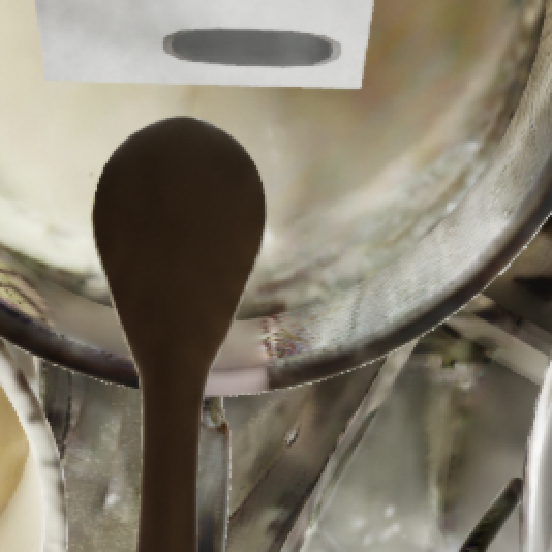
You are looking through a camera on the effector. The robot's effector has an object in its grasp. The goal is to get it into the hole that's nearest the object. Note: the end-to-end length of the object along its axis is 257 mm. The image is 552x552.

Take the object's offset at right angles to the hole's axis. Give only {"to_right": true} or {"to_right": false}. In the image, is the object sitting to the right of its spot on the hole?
{"to_right": false}
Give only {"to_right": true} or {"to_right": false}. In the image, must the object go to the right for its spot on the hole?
{"to_right": true}
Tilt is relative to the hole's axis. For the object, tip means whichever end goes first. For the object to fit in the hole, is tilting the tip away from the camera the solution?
Yes
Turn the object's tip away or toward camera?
away
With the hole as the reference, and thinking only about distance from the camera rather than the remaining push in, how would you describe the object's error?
Further from the camera than the target
